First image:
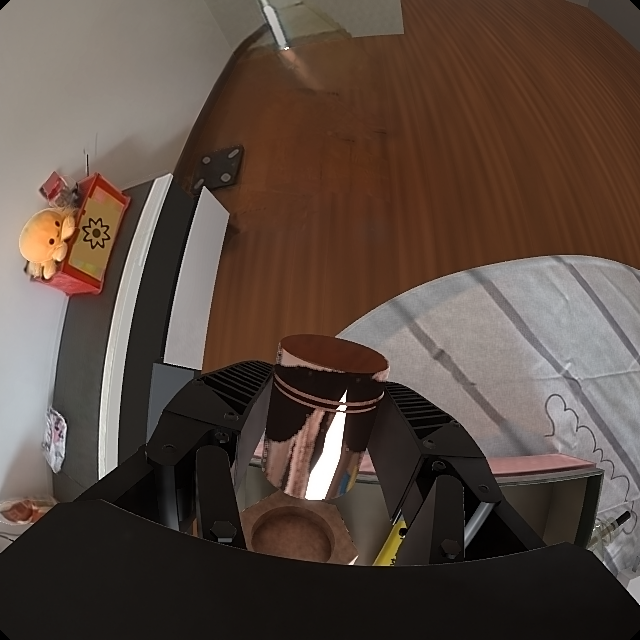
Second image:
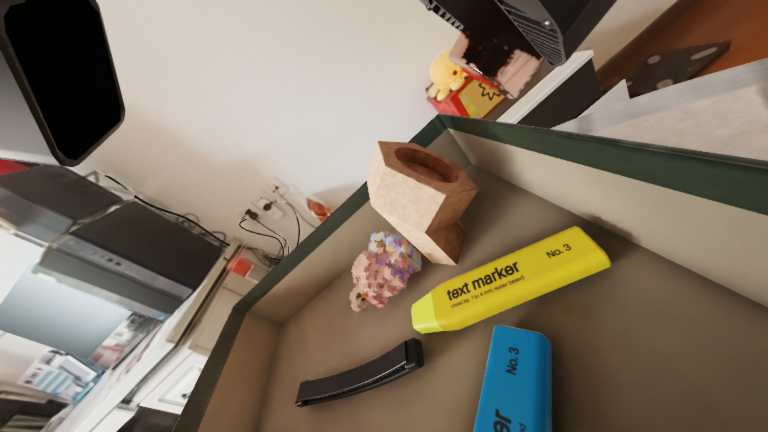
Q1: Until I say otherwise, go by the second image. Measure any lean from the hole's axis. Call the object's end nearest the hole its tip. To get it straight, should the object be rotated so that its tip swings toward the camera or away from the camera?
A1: Away from the camera
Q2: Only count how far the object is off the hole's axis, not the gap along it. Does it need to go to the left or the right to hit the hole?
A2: left
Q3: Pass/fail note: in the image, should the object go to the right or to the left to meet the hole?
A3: To the left
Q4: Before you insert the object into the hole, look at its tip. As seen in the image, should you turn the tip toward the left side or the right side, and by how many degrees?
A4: The right side, 8.0 degrees
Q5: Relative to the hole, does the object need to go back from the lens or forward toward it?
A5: Forward toward the lens, 3 mm.
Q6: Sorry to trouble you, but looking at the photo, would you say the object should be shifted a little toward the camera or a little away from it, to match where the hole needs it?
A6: toward
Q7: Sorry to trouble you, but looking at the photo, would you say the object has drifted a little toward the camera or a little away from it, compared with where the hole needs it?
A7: away
